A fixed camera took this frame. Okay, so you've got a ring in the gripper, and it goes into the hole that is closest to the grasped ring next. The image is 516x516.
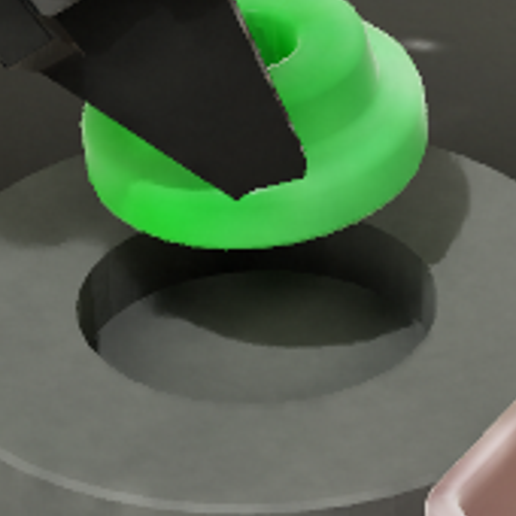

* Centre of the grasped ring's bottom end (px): (258, 152)
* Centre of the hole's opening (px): (257, 301)
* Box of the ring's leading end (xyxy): [87, 58, 428, 252]
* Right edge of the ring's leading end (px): (428, 136)
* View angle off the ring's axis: 56°
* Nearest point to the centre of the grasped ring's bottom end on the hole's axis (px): (253, 178)
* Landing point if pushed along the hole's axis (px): (262, 274)

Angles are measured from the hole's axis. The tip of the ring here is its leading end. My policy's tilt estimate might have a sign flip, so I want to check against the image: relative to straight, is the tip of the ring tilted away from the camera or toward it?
The tip is tilted away from the camera.

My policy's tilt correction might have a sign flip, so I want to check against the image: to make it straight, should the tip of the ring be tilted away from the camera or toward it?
The tip should be tilted toward the camera.

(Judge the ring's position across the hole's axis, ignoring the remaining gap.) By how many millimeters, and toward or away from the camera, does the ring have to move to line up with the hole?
4.8 mm toward the camera.

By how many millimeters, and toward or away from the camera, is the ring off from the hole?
4.8 mm away from the camera.

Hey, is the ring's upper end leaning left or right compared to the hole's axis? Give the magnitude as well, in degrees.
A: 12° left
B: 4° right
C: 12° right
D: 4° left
D

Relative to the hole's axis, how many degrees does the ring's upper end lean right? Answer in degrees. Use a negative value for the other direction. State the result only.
-4
